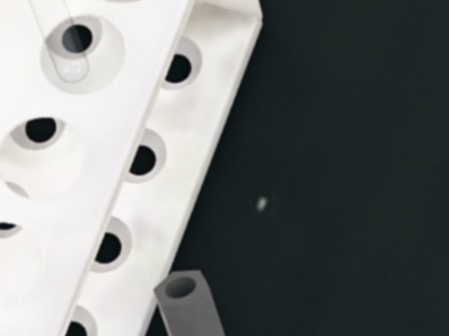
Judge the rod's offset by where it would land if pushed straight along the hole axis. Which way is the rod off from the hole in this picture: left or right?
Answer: left

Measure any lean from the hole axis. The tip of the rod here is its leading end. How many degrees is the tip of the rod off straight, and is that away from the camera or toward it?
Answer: 6°, away from the camera
